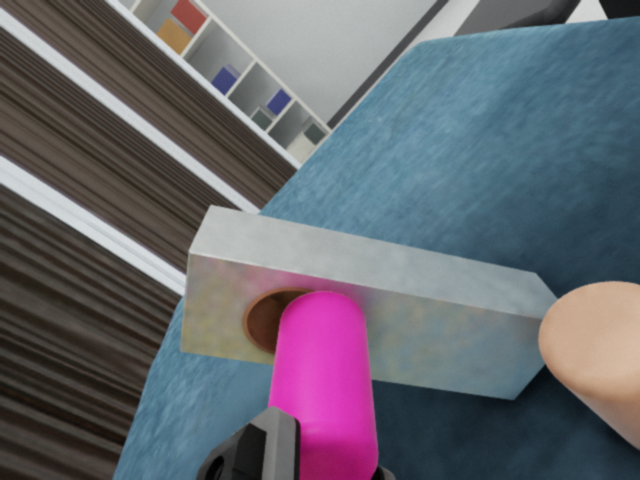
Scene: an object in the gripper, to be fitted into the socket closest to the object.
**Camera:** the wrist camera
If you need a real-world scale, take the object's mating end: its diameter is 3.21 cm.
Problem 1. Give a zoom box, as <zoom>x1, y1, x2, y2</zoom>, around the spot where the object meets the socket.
<zoom>170, 160, 490, 480</zoom>
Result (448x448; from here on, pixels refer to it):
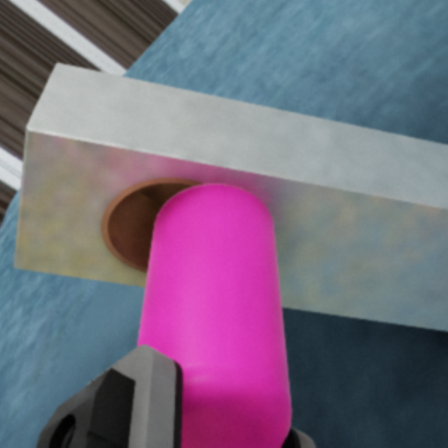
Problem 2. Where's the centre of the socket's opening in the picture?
(170, 230)
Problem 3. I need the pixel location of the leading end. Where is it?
(213, 231)
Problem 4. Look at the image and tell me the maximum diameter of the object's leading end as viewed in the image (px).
120
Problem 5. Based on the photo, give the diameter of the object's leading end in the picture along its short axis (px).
92
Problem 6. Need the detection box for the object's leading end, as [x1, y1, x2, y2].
[153, 182, 273, 275]
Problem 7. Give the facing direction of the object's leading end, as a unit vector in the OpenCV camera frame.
[-0.01, -0.47, 0.88]
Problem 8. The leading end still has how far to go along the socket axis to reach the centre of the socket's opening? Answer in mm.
2 mm
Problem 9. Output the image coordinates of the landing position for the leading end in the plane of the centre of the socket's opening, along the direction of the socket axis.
(213, 226)
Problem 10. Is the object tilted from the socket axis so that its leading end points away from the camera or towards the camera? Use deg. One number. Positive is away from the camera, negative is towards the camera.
+4
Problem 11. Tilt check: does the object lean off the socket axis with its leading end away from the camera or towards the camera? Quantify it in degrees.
4° away
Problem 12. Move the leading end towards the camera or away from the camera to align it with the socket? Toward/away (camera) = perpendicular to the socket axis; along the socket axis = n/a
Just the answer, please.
away
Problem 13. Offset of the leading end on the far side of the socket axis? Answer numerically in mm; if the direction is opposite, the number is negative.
-1
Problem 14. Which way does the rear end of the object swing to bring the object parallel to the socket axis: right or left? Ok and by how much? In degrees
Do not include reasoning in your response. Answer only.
1° right
